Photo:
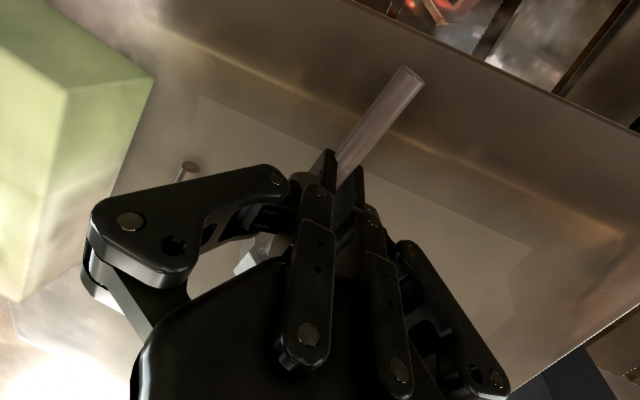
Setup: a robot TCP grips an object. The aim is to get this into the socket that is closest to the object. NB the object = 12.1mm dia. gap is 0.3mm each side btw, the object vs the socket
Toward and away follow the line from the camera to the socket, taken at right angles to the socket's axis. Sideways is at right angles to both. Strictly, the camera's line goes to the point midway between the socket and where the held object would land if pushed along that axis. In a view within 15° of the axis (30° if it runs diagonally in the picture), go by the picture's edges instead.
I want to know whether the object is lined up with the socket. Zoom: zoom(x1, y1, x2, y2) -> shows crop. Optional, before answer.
zoom(210, 200, 310, 300)
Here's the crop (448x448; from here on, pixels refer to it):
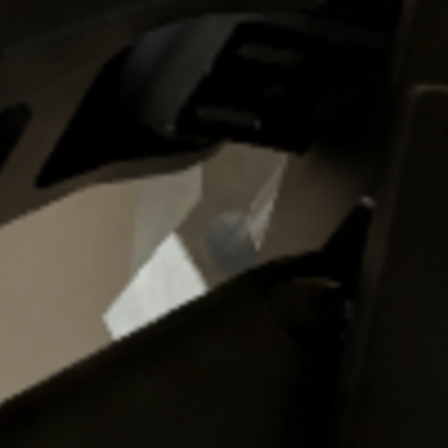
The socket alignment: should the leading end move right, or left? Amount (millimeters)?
2.5 mm left
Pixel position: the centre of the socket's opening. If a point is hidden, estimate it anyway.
(246, 249)
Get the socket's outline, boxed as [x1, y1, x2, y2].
[206, 212, 286, 288]
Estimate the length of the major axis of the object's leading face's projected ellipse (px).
88
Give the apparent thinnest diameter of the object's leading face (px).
62
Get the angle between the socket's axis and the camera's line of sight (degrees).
47
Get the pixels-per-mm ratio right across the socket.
7.1
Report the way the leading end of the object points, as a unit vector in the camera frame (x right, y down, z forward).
[-0.54, 0.67, 0.51]
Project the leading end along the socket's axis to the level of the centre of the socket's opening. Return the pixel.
(259, 262)
